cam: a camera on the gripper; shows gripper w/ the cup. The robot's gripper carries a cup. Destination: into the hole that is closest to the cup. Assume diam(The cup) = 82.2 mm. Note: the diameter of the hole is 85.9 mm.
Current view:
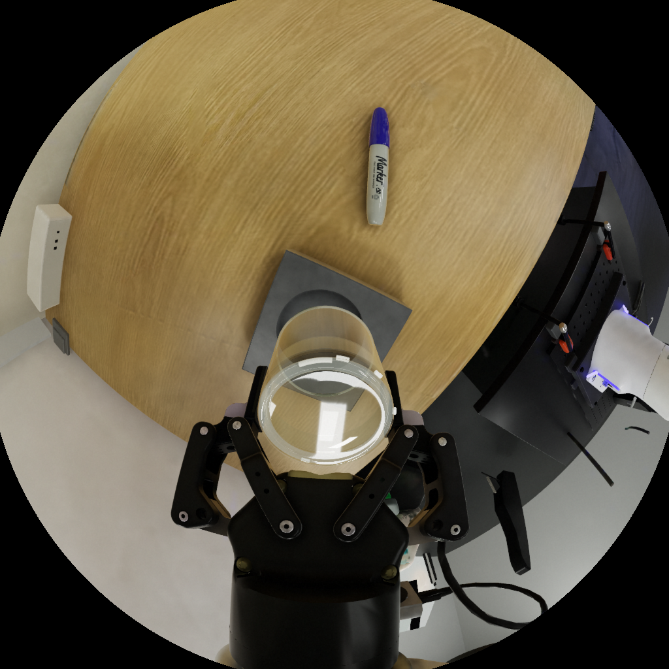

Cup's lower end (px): [324, 353]
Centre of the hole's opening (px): [319, 333]
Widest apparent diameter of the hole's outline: 88 px
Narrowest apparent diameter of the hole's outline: 82 px
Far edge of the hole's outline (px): [316, 372]
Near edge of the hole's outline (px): [323, 289]
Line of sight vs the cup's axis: 24°
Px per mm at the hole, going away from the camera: 1.0
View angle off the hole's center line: 21°
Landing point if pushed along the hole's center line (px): [325, 337]
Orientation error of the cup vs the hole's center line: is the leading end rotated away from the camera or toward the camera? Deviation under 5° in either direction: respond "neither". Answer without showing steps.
neither
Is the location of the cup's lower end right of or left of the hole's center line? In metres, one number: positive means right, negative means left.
0.006
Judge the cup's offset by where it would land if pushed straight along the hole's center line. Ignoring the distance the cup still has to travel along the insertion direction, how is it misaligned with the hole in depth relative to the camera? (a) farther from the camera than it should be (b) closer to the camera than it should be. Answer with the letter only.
a
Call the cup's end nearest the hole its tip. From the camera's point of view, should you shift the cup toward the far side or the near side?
The near side
